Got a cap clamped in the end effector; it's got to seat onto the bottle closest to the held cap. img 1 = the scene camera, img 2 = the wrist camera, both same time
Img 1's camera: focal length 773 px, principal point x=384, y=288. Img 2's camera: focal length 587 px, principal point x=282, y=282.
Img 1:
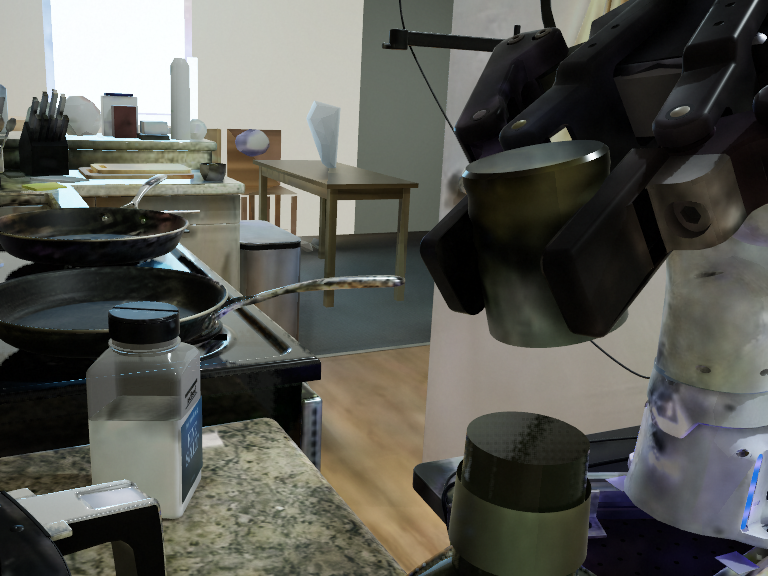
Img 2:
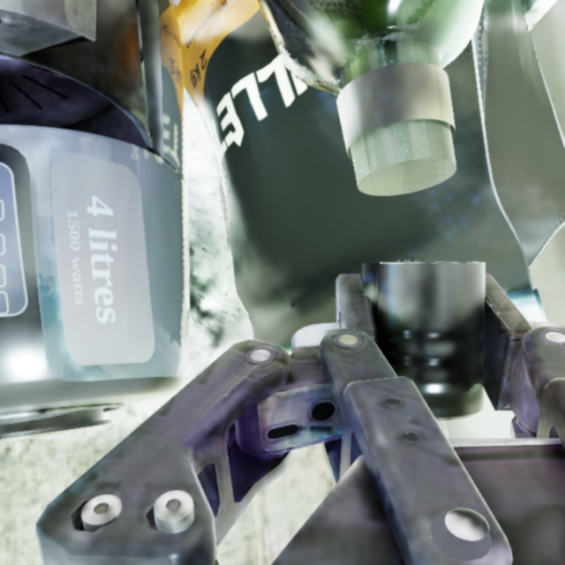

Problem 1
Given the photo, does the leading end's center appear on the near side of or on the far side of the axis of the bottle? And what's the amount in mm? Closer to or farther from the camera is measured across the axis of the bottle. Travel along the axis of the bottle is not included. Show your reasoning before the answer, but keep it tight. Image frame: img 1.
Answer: Img 1: leading end at x=557, y=319, bottle at x=527, y=436
Img 2: leading end at x=422, y=262, bottle at x=406, y=178
Let g be the gap along the axis, d the offset away from img 1's camera, and s the offset to the right in img 1
s ≈ 3.7 mm
In img 1 it looks 26.5 mm out along the axis: 0.91 g + 0.41 d = 26.5
In img 2 it looks 21.9 mm out along the axis: 0.95 g - 0.29 d - 0.14 s = 21.9
Solving: g = 25.8 mm, d = 7.3 mm
Final answer: 7.3 mm to the far side
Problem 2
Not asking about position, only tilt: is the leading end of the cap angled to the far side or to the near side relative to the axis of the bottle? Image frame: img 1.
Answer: far side
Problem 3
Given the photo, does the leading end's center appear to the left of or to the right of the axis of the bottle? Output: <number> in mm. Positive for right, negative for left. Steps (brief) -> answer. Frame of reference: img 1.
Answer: Leading end at x=557, y=319, bottle at x=527, y=436
Gap along the axis ≈ 25.9 mm
Pushed straight on, it lands at x=545, y=426
Its miss has a component of 16.6 px right
Scale that way ≈ 4.46 px/mm
Offset = 16.6 / 4.46 = 3.7 mm
Final answer: 3.7
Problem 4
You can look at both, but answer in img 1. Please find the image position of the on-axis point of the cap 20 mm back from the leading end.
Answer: x=544, y=234
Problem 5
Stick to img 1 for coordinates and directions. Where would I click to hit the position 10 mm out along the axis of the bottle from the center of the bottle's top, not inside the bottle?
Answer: x=532, y=394
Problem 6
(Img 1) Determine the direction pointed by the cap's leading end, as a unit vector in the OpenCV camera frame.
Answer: [0.20, 0.93, 0.29]
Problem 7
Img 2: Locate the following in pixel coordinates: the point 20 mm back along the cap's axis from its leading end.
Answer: x=422, y=339
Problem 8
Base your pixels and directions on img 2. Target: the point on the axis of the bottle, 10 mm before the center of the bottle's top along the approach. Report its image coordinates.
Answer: x=412, y=212
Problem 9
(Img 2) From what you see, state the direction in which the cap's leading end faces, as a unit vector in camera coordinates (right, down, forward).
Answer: [-0.01, -1.00, -0.04]
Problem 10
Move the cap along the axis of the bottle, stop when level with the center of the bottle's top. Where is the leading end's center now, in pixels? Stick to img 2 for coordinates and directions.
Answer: x=406, y=168
